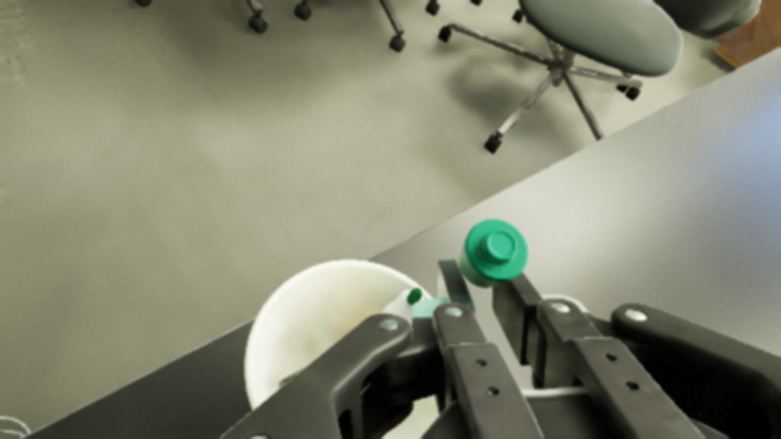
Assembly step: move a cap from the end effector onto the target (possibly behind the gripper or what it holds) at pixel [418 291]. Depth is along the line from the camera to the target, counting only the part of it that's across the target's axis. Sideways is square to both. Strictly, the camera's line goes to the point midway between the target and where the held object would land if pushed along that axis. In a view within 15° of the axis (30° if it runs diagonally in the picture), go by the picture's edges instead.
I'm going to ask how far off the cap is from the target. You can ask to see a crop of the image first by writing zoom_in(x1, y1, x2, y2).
zoom_in(380, 160, 580, 360)
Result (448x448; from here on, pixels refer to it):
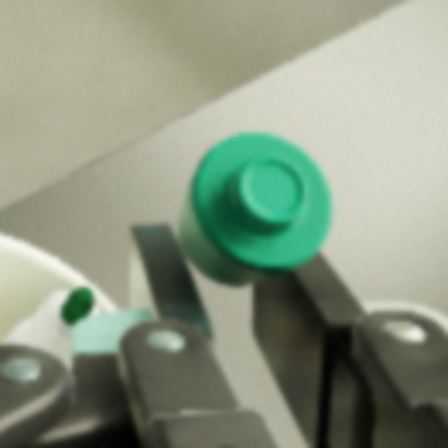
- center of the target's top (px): [86, 294]
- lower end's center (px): [229, 234]
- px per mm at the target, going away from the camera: 4.9
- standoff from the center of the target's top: 28.6 mm
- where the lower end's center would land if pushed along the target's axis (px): [161, 313]
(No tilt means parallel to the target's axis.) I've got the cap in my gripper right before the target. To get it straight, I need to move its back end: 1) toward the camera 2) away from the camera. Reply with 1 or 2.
2
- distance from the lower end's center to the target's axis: 13.9 mm
